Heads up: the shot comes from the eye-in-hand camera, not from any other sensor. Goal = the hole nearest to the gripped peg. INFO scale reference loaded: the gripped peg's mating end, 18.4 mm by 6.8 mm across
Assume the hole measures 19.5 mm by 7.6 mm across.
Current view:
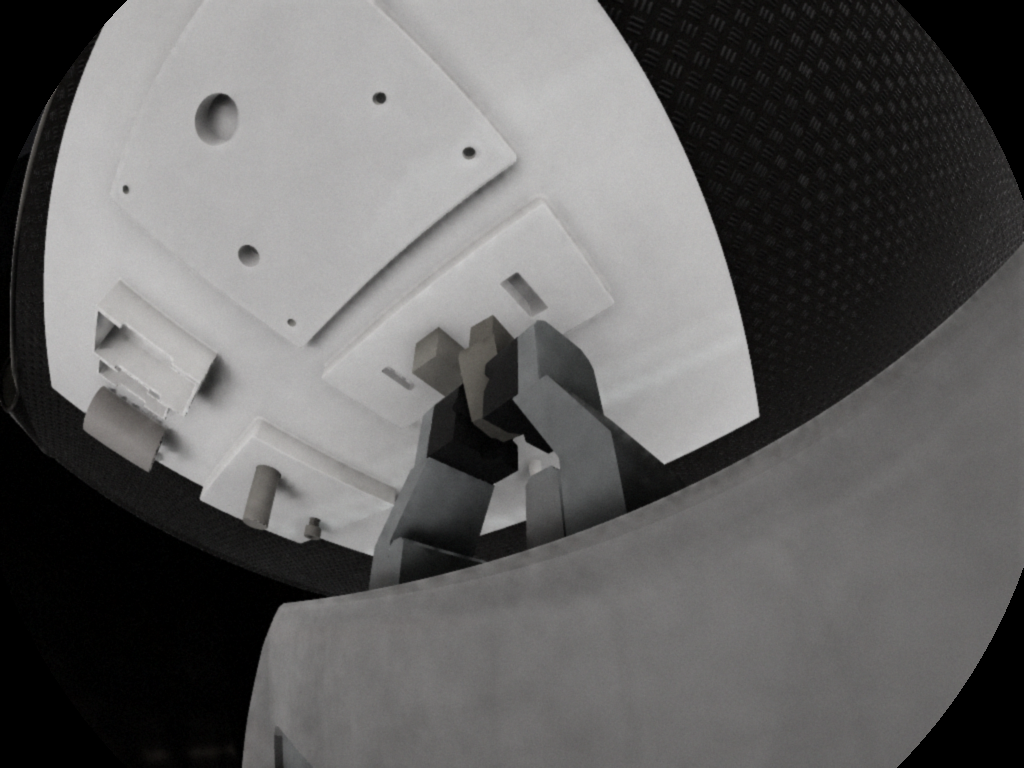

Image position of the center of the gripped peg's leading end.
(503, 344)
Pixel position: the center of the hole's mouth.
(524, 296)
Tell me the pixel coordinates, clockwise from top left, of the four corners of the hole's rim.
(499, 284), (517, 272), (548, 308), (531, 318)
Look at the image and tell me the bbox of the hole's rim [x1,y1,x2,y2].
[499, 272, 548, 318]
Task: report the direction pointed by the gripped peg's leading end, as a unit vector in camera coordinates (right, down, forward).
[-0.02, -0.73, 0.68]
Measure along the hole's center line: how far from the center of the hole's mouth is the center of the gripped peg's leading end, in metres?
0.038 m
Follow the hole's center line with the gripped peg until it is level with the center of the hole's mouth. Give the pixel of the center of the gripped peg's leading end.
(495, 270)
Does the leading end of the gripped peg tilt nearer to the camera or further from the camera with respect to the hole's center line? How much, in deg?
Further, 1 degree
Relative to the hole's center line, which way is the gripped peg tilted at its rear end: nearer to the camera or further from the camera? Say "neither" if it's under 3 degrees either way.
neither
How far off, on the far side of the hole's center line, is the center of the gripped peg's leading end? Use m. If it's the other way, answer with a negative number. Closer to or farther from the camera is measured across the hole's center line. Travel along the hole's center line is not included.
-0.012
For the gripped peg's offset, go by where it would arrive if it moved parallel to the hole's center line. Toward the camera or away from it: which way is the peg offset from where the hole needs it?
Toward
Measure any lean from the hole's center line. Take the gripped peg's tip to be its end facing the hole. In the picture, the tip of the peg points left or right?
right
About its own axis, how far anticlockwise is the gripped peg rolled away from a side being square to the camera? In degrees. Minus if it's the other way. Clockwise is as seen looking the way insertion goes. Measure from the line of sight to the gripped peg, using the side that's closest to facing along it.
34
